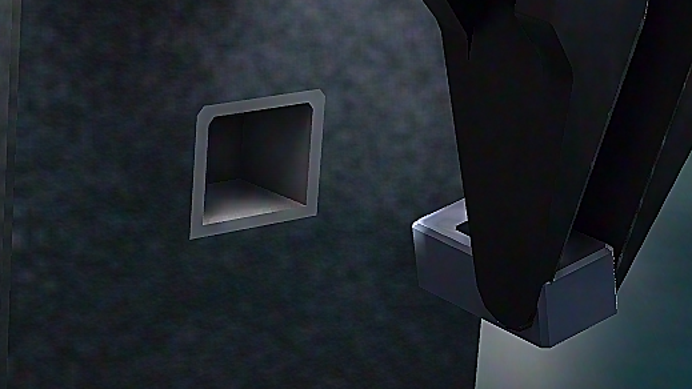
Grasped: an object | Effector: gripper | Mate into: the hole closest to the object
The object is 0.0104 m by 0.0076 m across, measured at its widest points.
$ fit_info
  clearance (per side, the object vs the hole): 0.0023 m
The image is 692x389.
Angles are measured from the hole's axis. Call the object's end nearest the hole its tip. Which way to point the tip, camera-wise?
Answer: Toward the camera.

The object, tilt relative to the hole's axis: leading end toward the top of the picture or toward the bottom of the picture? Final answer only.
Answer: Up

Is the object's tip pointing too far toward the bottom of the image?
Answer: No

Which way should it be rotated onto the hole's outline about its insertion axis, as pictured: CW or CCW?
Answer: CW

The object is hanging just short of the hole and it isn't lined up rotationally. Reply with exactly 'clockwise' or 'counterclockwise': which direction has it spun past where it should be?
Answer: counterclockwise

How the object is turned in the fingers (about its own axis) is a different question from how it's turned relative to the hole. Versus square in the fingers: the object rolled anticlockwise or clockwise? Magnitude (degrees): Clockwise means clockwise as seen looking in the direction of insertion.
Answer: 17° anticlockwise

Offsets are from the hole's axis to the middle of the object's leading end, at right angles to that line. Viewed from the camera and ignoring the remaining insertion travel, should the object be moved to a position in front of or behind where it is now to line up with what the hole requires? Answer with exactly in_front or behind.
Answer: in_front

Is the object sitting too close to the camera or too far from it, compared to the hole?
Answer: Too far

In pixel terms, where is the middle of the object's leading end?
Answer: [448, 235]

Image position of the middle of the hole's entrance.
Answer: [258, 162]

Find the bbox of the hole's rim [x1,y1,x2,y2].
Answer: [202, 101, 313, 225]

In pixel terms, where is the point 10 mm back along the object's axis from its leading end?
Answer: [514, 266]

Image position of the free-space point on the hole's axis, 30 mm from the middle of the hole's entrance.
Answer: [452, 239]

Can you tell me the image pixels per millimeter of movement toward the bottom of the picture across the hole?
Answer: 9.0

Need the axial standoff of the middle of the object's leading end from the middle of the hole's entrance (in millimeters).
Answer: 20

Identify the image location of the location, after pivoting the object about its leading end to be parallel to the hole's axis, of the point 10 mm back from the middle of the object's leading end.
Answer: [518, 263]

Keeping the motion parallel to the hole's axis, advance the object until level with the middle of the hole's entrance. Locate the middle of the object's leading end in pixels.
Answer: [324, 186]

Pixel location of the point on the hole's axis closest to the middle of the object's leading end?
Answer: [381, 211]
